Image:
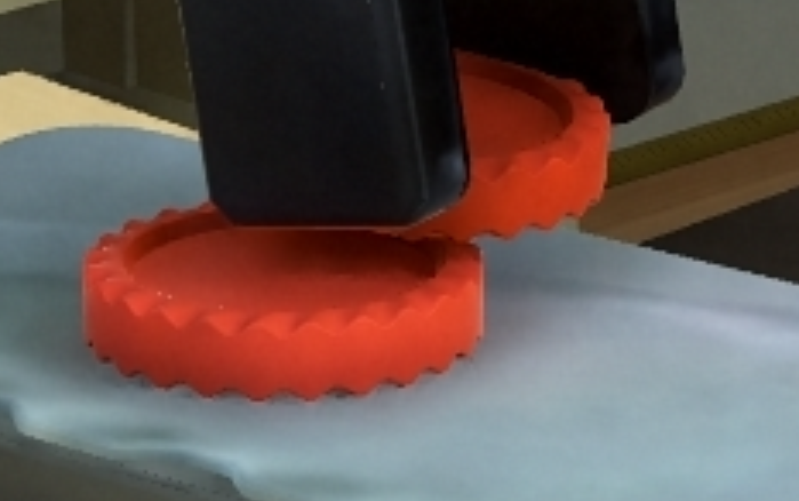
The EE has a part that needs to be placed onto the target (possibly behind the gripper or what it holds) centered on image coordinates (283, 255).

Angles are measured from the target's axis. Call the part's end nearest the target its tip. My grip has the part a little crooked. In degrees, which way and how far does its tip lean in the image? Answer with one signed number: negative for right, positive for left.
4°

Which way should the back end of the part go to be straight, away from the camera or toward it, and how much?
Away from the camera, 2 degrees.

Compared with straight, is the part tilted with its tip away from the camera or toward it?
It's tilted with its tip away from the camera.

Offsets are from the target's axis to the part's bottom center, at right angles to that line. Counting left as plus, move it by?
10.3 mm

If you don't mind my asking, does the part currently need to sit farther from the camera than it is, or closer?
closer

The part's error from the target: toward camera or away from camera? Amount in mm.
Away from camera, 13.4 mm.

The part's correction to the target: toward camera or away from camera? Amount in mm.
Toward camera, 13.4 mm.
